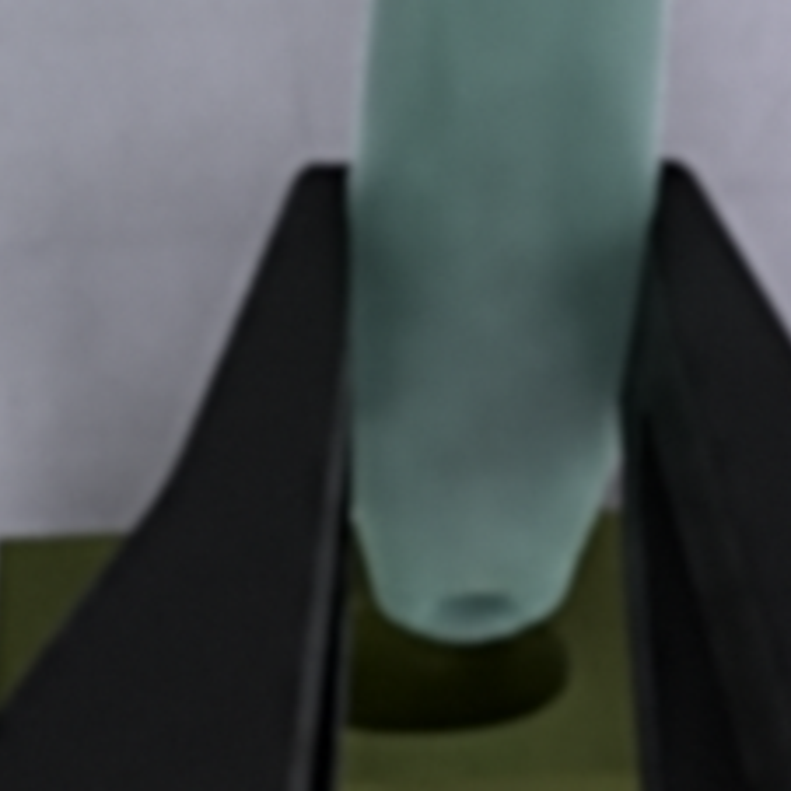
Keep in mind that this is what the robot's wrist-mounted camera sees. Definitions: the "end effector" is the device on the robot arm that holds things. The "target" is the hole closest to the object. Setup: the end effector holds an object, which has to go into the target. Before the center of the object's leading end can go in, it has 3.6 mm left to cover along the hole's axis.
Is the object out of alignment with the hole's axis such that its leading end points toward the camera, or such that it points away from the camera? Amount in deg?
away, 9 degrees
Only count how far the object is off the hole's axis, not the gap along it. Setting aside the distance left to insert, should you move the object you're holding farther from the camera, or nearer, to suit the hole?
Nearer
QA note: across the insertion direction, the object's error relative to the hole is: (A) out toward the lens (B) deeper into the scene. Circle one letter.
B
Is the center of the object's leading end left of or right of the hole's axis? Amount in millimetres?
right, 3 mm
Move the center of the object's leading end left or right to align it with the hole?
left
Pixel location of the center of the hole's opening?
(426, 668)
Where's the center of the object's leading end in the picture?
(466, 622)
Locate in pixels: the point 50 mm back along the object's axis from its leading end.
(496, 267)
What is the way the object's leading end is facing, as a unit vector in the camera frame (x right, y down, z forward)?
[0.04, 0.48, 0.88]
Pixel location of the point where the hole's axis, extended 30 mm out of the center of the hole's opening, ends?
(437, 429)
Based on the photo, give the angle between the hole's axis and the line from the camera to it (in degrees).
33 degrees
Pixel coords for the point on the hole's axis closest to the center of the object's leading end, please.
(427, 643)
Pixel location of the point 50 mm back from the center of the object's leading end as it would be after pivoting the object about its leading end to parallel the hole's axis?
(498, 162)
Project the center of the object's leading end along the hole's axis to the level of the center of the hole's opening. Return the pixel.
(464, 647)
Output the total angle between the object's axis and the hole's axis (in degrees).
9 degrees
